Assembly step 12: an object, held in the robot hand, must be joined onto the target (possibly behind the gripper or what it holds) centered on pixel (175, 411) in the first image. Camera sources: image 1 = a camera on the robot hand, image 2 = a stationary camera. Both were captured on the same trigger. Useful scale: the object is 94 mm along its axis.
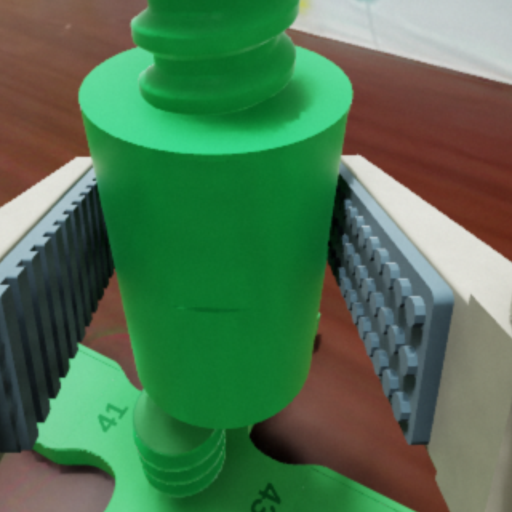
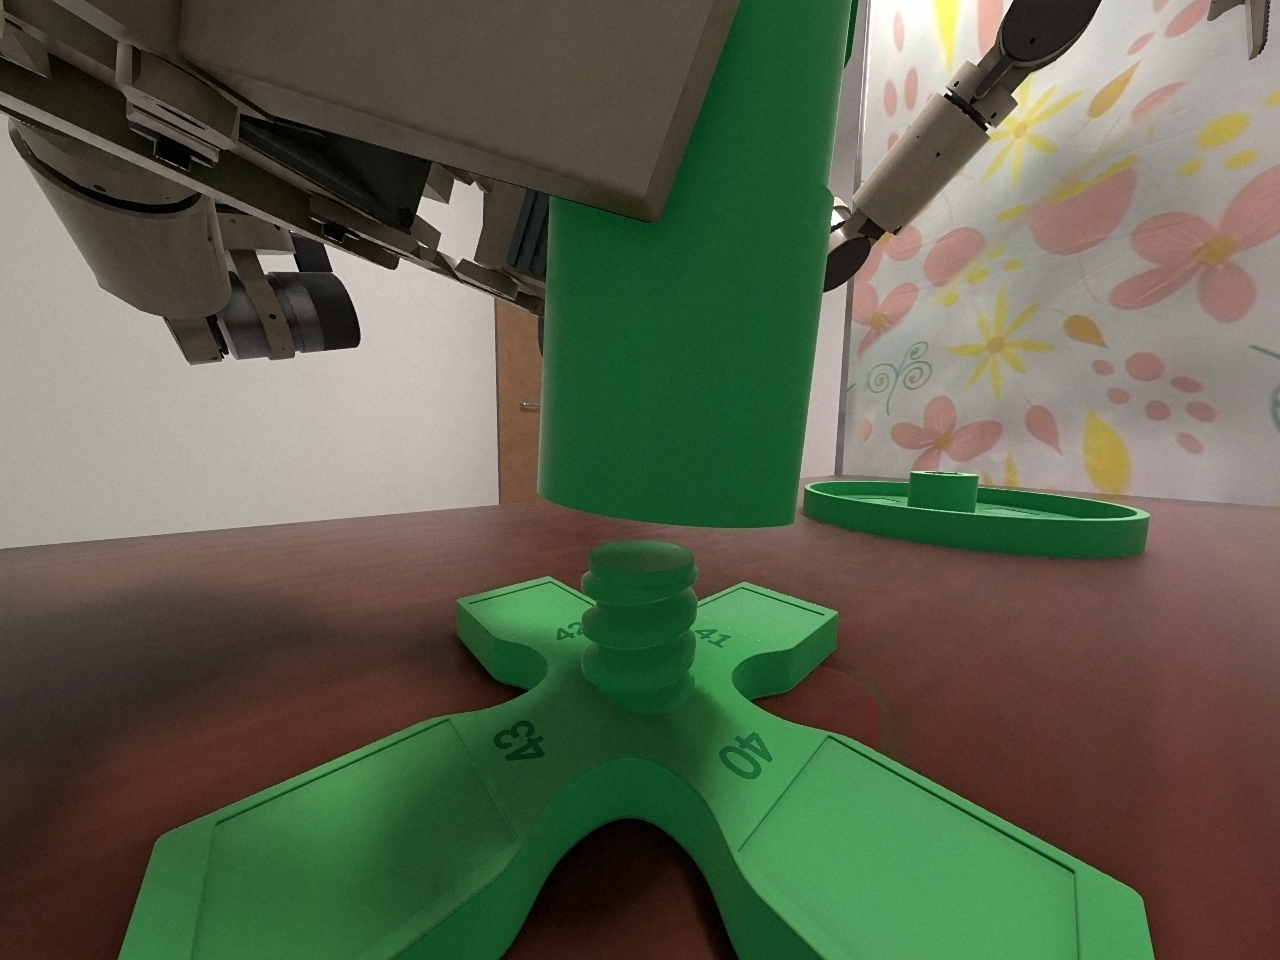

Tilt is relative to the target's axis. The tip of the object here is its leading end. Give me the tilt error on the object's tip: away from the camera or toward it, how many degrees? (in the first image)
Toward the camera, 4°
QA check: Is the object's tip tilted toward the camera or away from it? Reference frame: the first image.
The tip is tilted 4° toward the camera.
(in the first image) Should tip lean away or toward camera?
away
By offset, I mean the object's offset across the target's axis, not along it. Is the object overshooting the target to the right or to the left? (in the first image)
right
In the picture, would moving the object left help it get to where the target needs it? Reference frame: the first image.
Yes
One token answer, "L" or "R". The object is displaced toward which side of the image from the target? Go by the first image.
R
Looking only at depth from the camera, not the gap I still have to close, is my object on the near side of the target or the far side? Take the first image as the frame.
It's on the far side.
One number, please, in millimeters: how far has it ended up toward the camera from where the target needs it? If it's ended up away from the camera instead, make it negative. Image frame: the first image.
-7 mm
